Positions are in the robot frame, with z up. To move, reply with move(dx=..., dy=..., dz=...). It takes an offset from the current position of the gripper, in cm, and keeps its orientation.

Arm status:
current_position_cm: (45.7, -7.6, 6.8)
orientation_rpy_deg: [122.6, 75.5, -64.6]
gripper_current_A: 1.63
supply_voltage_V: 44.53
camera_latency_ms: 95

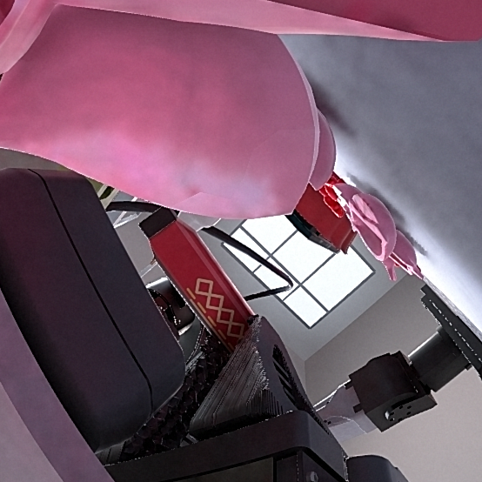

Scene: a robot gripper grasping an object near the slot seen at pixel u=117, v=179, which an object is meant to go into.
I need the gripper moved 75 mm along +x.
move(dx=7.5, dy=0.0, dz=0.0)
